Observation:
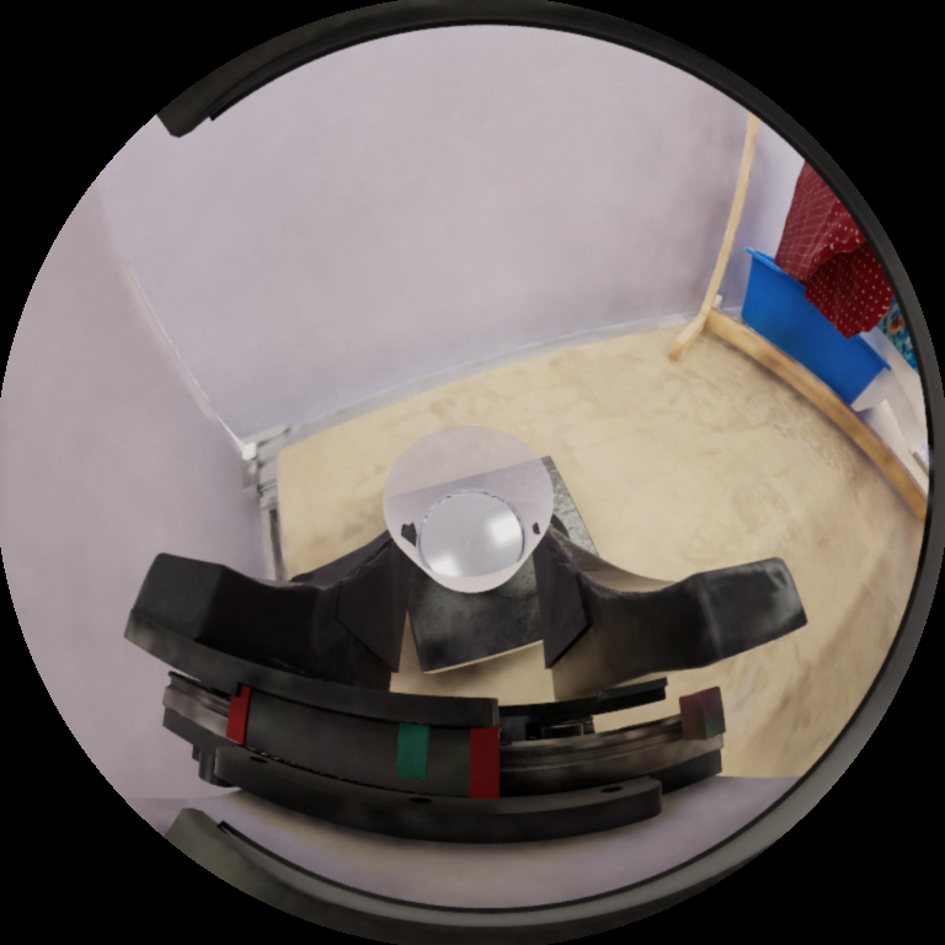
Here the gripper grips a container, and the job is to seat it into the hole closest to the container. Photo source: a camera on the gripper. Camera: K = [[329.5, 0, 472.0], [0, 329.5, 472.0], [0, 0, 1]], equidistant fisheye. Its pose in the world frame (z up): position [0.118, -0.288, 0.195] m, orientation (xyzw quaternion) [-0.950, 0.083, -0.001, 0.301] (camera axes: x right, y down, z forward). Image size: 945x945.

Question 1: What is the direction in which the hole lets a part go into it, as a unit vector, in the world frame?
[0.00, 0.00, -1.00]
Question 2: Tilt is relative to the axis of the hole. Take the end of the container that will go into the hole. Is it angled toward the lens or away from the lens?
Away from the lens
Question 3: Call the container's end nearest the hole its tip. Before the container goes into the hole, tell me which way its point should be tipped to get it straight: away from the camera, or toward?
Toward
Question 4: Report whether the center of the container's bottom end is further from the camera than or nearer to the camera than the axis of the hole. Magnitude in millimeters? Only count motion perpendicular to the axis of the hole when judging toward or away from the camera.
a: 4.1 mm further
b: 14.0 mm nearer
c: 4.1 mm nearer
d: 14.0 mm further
c
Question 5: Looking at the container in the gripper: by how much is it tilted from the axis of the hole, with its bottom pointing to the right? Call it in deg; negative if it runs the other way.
-1
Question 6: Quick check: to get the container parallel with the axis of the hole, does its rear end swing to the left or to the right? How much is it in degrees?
Left, 1°
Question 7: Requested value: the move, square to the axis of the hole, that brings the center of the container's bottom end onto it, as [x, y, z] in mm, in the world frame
[24.7, -1.8, 0.0]
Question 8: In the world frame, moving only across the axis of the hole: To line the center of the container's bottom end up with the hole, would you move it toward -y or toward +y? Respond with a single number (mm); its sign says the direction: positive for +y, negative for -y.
-1.8
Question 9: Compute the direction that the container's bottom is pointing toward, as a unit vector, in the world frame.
[-0.01, 0.05, -1.00]
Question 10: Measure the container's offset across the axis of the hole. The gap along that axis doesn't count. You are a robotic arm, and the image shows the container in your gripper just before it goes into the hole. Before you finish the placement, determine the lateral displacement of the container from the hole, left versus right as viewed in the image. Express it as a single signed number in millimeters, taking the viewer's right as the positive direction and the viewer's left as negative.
-24.4 mm
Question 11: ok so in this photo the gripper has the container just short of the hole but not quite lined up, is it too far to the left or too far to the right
too far to the left
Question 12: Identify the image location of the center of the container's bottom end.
[471, 538]
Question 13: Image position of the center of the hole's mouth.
[520, 547]
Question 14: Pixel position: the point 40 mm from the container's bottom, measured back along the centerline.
[468, 499]
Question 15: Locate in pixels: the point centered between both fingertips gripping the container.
[470, 515]
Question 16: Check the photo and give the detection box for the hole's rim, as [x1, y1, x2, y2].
[467, 501, 571, 598]
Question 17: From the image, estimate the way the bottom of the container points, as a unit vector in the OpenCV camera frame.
[0.03, 0.53, 0.85]
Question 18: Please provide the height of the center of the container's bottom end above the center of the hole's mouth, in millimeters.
18.8 mm
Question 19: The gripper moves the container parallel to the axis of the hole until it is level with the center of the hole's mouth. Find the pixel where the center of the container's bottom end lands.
[473, 552]
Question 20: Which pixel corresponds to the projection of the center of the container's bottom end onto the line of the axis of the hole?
[523, 532]
